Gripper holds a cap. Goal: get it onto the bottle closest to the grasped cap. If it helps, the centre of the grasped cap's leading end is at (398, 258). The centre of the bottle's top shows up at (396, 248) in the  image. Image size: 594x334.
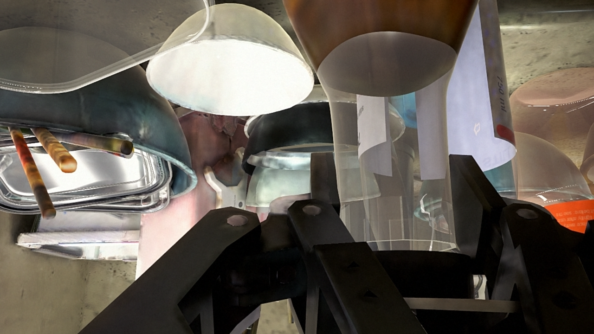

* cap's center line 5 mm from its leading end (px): (399, 275)
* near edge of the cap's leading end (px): (398, 250)
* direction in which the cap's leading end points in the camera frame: [0.02, -0.96, 0.27]
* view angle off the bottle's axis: 83 degrees
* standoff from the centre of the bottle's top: 3.6 mm
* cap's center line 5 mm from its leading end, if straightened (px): (399, 275)
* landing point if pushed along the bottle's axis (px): (397, 246)
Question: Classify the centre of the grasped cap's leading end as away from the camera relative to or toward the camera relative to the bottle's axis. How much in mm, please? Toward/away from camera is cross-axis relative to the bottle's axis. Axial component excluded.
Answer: Hard to tell from this view: probably between 11.0 mm toward and 1.0 mm toward. I'd look again from closer, or from another side.
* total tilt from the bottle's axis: 1 degree
